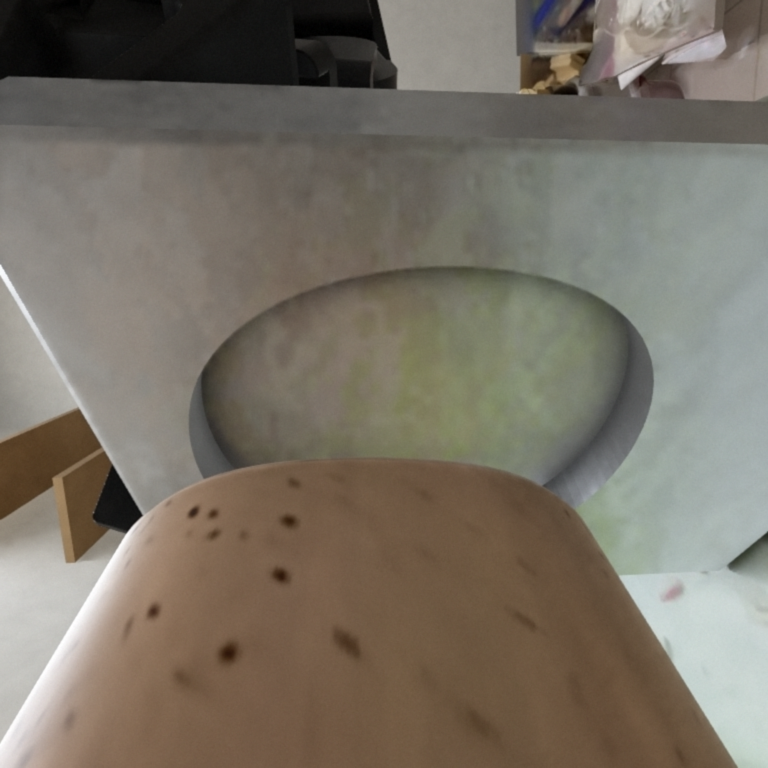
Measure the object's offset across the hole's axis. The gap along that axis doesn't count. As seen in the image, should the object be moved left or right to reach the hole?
Right
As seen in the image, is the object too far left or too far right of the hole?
Too far left
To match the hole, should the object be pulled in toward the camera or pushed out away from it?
Pulled in
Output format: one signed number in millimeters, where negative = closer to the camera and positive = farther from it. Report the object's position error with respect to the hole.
7.9
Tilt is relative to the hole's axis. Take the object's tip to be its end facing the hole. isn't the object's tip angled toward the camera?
no
